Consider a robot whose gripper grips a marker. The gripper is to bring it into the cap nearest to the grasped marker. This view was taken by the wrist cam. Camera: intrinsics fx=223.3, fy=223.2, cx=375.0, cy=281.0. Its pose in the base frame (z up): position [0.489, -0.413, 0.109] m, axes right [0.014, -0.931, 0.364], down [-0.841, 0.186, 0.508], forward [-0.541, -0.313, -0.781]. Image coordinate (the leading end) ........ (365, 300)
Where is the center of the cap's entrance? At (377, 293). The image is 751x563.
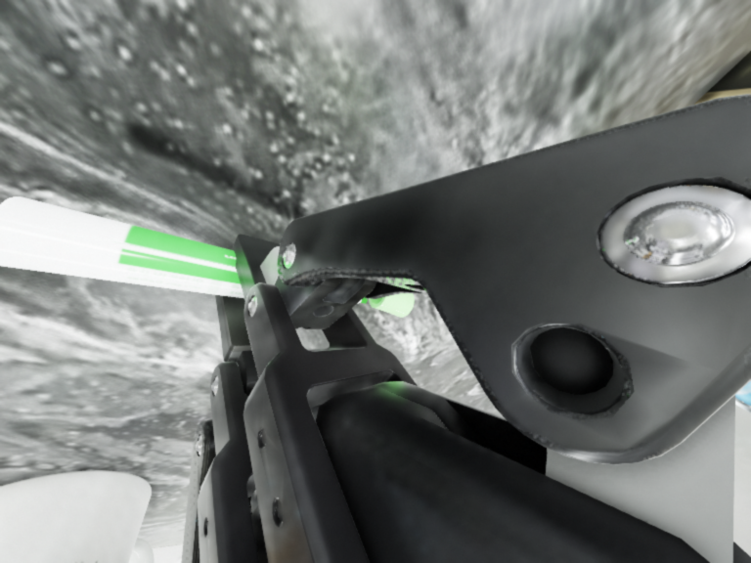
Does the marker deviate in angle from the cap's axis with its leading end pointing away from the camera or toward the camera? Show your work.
If it were straight, the marker would be seen about 57° from end-on
It's seen about 48° from end-on
Its back end leans 57 - 48 = 9° toward the camera, so its leading end points away from the camera
=> away
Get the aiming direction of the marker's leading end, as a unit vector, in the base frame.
[-0.53, -0.83, -0.18]
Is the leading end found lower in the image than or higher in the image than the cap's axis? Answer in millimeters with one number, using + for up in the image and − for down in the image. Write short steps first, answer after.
Leading end at (365, 300), cap at (377, 293)
Gap along the axis ≈ 5.4 mm
Pushed straight in, it lands at (372, 302)
Its miss has a component of 9.7 px down in the image
Scale that way ≈ 1.67 px/mm
Offset = 9.7 / 1.67 = 5.8 mm
=> -5.8
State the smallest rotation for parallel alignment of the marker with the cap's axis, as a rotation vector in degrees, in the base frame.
[-9, 6, -1]
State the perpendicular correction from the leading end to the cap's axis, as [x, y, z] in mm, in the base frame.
[5.0, -3.2, -1.0]
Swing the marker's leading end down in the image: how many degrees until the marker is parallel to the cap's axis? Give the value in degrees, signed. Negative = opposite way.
+5
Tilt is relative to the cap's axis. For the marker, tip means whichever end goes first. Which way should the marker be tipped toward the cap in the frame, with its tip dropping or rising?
dropping
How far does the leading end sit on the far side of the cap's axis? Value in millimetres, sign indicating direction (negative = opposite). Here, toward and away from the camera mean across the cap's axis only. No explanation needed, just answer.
+1.5
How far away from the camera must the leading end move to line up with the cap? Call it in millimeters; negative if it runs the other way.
-1.5
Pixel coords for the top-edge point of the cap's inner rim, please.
(380, 283)
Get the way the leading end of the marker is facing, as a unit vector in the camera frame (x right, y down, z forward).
[0.70, 0.20, 0.69]
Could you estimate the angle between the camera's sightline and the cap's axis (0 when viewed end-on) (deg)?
55°
